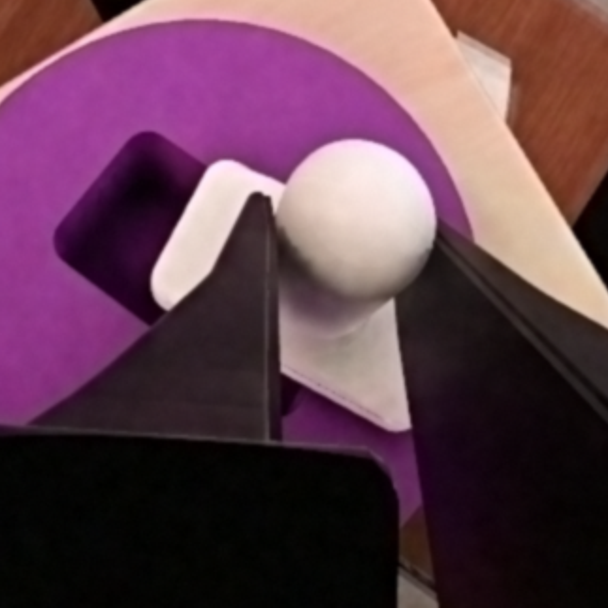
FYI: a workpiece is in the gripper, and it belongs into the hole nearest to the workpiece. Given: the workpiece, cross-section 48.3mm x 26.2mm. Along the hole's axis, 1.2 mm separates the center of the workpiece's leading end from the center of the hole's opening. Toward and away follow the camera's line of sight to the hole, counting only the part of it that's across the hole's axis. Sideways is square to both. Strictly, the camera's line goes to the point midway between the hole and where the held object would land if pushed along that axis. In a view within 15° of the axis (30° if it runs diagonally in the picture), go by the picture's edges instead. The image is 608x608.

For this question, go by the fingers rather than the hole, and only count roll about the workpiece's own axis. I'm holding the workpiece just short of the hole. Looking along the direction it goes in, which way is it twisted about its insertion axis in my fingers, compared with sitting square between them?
Clockwise

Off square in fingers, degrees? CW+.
+22°

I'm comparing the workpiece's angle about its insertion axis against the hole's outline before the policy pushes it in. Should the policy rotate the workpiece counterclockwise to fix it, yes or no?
No.

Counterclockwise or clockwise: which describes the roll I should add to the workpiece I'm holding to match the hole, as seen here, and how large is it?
Clockwise, 8°.

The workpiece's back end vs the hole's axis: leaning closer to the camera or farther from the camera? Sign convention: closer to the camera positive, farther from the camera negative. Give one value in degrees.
3

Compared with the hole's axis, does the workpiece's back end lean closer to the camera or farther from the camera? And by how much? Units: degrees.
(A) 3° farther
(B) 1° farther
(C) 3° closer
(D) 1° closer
C
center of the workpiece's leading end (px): (304, 292)
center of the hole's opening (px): (208, 262)
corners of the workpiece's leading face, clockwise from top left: (214, 161), (459, 286), (408, 442), (141, 297)
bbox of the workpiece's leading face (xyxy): [141, 161, 459, 442]
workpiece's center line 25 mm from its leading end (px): (329, 256)
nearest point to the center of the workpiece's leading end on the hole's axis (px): (208, 260)
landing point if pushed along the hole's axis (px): (303, 293)
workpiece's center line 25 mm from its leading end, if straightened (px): (330, 248)
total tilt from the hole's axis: 3°
